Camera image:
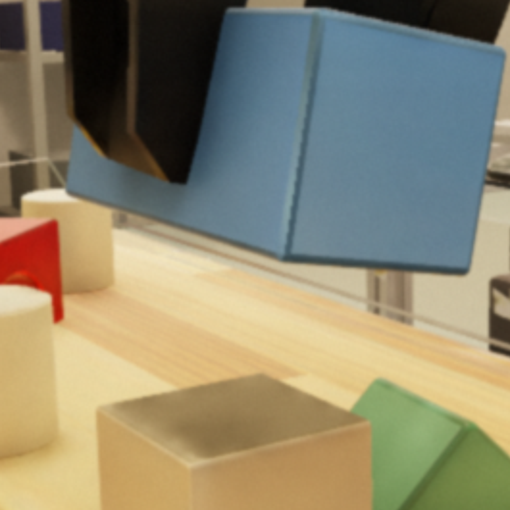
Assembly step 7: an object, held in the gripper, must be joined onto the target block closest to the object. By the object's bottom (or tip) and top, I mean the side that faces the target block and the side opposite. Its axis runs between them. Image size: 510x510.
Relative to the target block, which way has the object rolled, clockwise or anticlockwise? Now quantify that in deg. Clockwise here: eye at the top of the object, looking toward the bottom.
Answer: Anticlockwise, 1°
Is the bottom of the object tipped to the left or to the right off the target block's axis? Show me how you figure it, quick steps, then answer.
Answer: Bottom at (246, 233)
20 mm back along its center line: (267, 87)
If it were straight, that would be at (242, 86)
The difference has a component of 25.8 px to the right
At about 7.41 px/mm, that's 25.8 / 7.41 = 3.5 mm
Its top leans asin(3.5 / 20) = 10° that way, so its bottom points to the left
Answer: Left
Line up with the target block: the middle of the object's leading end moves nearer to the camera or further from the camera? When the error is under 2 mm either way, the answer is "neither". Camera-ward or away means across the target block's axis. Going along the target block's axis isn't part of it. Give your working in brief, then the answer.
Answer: Bottom at (246, 233), target block at (229, 411)
Gap along the axis ≈ 26.7 mm
Pushed straight on, it lands at (251, 418)
Its miss has a component of 7.0 px nearer to the camera
Scale that way ≈ 2.25 px/mm
Offset = 7.0 / 2.25 = 3.1 mm
Answer: Further
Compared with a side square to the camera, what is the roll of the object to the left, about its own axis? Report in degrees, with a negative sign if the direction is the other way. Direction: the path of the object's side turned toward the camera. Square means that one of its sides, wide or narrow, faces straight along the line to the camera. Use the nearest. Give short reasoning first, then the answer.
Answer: Across its bottom, its midline runs from (154, 224) to (330, 240)
Square to the camera, that would run from (142, 217) to (349, 248)
So it's rolled about 33° to the right
Answer: -33
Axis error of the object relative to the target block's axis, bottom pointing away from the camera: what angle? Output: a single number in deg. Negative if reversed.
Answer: -5
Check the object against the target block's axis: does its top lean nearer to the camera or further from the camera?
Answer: Further
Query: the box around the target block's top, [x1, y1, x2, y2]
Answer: [90, 369, 376, 464]
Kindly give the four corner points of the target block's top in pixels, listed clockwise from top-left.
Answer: (90, 404), (261, 369), (376, 419), (188, 464)
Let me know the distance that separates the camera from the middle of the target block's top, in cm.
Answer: 18.1 cm
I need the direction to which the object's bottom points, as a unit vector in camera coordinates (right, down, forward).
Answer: [-0.14, 0.98, 0.10]
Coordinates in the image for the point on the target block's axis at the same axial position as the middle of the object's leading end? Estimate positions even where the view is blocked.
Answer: (223, 229)
